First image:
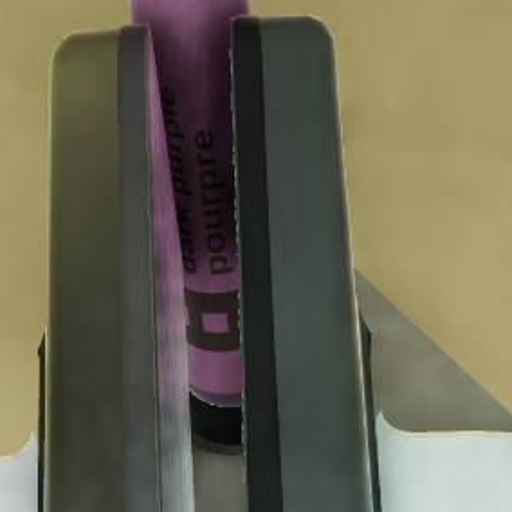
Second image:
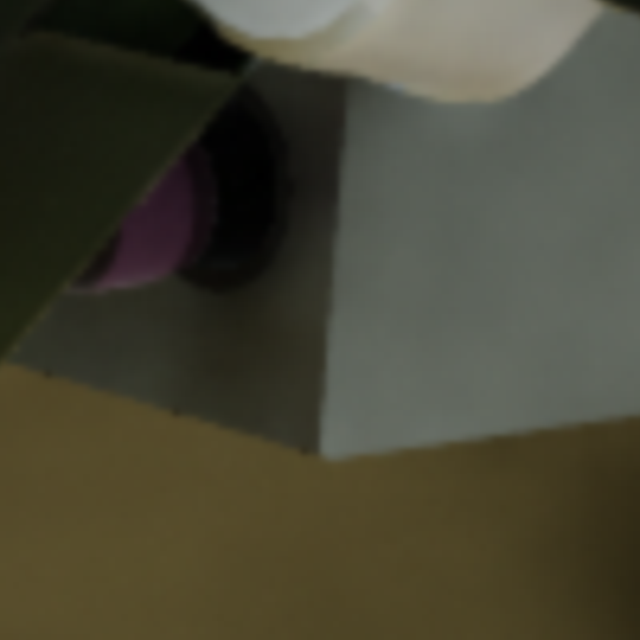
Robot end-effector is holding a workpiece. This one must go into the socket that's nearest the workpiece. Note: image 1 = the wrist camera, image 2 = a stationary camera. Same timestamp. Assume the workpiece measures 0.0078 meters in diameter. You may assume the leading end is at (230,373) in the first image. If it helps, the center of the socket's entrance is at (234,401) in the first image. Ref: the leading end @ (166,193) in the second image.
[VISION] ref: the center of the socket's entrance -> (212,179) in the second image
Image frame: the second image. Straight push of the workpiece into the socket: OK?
Yes. It's lined up and straight, so slide it straight in.
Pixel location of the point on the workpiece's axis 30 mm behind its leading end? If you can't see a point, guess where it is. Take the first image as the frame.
(196,66)
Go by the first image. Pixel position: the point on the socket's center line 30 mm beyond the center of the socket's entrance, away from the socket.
(208,107)
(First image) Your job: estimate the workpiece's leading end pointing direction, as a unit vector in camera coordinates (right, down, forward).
[0.10, 0.81, 0.58]
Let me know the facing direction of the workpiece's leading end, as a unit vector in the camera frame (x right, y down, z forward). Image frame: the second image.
[0.70, -0.12, 0.70]
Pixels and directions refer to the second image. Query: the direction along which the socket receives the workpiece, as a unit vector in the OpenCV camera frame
[0.70, -0.09, 0.71]
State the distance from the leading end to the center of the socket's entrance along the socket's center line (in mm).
2.8 mm
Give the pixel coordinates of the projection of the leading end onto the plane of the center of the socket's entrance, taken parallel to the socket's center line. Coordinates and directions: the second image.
(210,188)
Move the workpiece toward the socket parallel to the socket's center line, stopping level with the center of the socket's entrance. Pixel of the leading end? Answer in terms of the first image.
(232,397)
